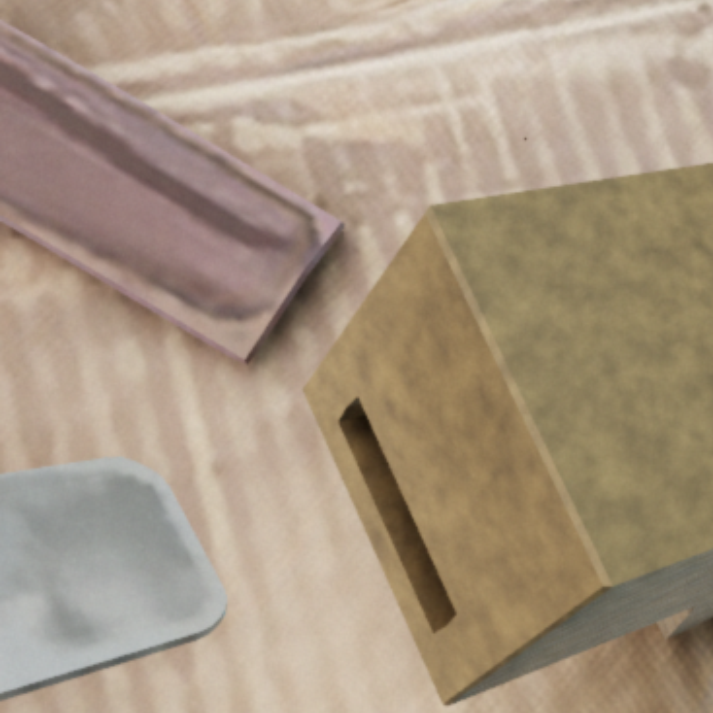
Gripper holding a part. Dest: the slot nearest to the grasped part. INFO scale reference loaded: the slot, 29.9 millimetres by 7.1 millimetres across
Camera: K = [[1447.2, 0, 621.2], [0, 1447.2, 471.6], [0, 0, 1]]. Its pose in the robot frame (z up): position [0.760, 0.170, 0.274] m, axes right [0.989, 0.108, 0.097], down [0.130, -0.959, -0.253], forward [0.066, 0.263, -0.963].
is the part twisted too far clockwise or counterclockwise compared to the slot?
counterclockwise
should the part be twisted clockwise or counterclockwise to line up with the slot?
clockwise
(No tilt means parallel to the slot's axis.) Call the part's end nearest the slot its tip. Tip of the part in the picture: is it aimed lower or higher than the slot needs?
lower
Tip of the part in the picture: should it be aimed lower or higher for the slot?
higher
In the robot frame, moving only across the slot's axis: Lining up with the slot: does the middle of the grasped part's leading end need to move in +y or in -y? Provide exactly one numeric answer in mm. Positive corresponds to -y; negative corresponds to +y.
3
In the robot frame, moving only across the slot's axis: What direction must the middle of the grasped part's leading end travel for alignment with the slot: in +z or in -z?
-z
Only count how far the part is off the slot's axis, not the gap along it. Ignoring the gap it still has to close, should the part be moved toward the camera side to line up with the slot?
No
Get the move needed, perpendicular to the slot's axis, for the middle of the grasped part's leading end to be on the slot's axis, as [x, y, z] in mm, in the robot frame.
[-3.0, -3.2, -8.5]
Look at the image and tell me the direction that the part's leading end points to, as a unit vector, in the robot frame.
[0.74, 0.43, -0.52]
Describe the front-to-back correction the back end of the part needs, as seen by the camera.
Leaning away from the camera
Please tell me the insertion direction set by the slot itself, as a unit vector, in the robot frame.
[0.76, 0.47, -0.45]
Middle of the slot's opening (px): [395, 514]
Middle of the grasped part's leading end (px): [195, 538]
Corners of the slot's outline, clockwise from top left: [356, 393], [457, 616], [434, 635], [337, 419]
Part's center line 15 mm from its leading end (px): [54, 571]
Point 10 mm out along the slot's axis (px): [322, 536]
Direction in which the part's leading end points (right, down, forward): [0.73, -0.18, 0.66]
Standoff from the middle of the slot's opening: 28 mm
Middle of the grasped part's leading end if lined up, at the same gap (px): [177, 580]
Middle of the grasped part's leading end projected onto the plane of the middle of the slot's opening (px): [421, 474]
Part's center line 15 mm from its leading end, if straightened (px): [52, 579]
